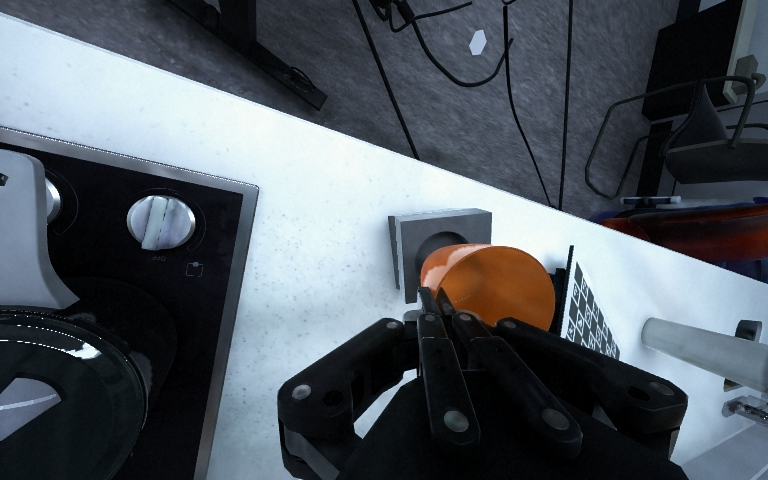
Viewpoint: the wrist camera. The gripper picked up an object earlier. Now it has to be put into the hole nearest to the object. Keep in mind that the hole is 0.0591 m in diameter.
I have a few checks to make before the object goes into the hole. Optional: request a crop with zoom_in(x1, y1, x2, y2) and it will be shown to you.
zoom_in(340, 180, 500, 340)
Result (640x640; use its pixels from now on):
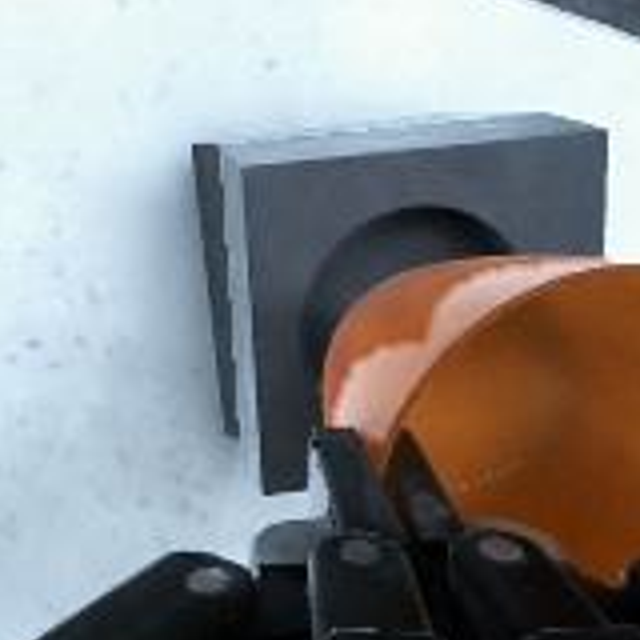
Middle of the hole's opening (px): [417, 322]
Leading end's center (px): [429, 374]
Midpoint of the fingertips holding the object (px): [355, 484]
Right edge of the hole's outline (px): [531, 318]
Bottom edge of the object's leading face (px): [426, 479]
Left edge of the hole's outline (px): [300, 327]
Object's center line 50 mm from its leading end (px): [531, 453]
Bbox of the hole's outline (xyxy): [300, 205, 532, 433]
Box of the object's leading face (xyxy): [321, 264, 535, 480]
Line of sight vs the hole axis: 27°
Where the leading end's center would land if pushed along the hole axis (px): [391, 334]
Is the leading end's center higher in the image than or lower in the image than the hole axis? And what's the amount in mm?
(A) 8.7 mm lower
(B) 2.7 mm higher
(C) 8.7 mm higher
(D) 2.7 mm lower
D
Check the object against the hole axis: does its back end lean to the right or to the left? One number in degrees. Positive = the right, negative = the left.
0
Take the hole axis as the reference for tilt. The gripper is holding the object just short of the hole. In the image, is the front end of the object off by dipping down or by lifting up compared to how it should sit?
down
